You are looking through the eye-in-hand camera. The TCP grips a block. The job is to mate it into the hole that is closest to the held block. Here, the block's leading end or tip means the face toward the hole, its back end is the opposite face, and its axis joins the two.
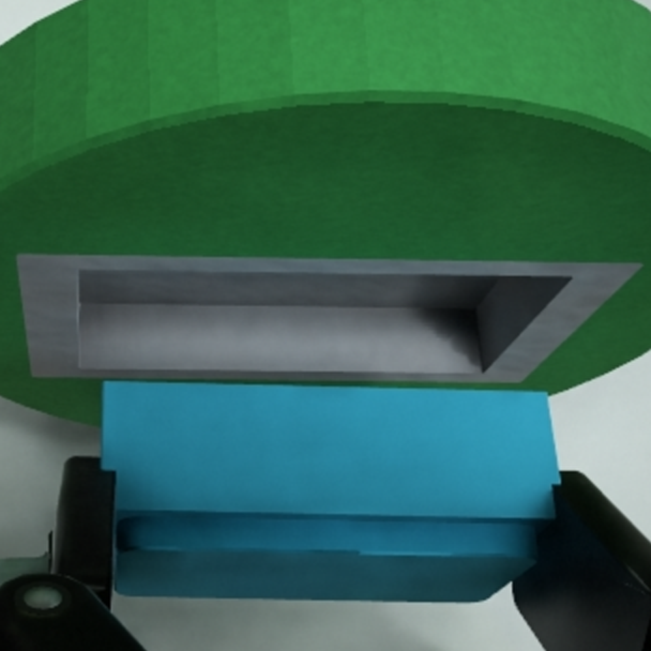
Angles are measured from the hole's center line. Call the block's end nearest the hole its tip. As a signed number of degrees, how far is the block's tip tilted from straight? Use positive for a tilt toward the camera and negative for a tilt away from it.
-4°

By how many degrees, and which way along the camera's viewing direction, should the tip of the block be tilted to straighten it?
4° toward the camera

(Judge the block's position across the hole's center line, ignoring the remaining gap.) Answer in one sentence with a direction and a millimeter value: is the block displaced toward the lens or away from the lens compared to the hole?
It is displaced 6.6 mm away from the lens.

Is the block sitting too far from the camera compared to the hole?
Yes

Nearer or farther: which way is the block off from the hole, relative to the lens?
Farther
